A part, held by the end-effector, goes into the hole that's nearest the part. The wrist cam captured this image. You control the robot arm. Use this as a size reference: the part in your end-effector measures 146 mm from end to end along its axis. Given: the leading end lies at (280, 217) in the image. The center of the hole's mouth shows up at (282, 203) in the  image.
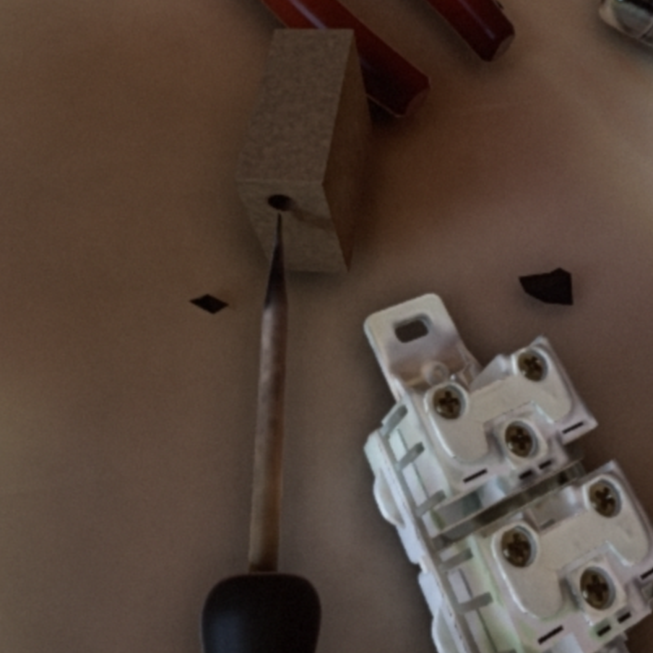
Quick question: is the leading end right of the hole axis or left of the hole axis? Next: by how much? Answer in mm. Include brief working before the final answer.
Leading end at (280, 217), hole at (282, 203)
Gap along the axis ≈ 2.3 mm
Pushed straight in, it lands at (282, 208)
Its miss has a component of 1.2 px right
Scale that way ≈ 4.92 px/mm
Offset = 1.2 / 4.92 = 0.2 mm
=> 0.2 mm right
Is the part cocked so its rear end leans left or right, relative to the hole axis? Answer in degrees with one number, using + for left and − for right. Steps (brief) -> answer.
Leading end at (280, 217)
50 mm back along its center line: (267, 485)
If it were straight, that would be at (219, 479)
The difference has a component of 48.4 px right
At about 6.09 px/mm, that's 48.4 / 6.09 = 7.9 mm
Its rear end leans asin(7.9 / 50) = 9° that way, so its leading end points left
=> -9
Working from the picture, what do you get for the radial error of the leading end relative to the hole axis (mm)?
2.0
